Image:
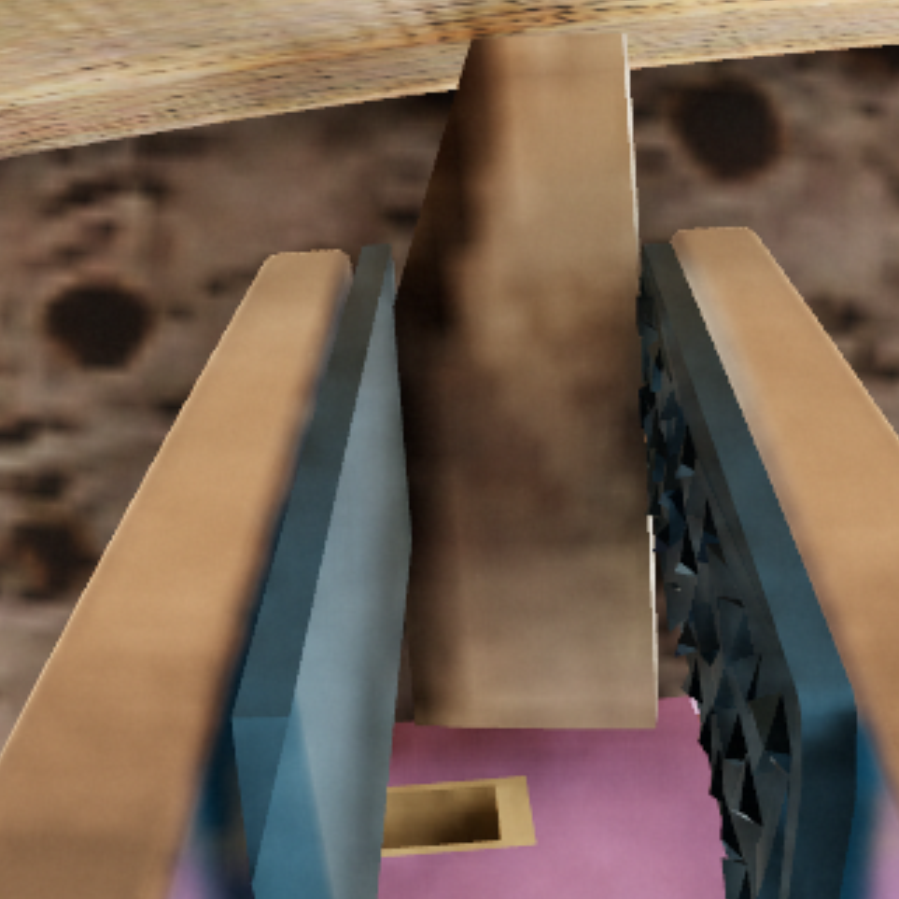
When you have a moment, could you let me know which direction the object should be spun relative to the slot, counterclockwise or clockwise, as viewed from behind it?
Counterclockwise
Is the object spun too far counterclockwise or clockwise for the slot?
Clockwise
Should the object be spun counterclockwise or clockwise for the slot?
Counterclockwise
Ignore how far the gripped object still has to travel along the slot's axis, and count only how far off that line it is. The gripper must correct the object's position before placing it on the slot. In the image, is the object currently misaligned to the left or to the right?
To the right
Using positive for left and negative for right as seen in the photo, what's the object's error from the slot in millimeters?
-13.7 mm
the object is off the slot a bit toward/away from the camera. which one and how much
away, 5.5 mm
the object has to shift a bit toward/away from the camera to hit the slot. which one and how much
toward, 5.5 mm
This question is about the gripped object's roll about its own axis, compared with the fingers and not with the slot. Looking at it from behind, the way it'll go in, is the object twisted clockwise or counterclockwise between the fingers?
clockwise
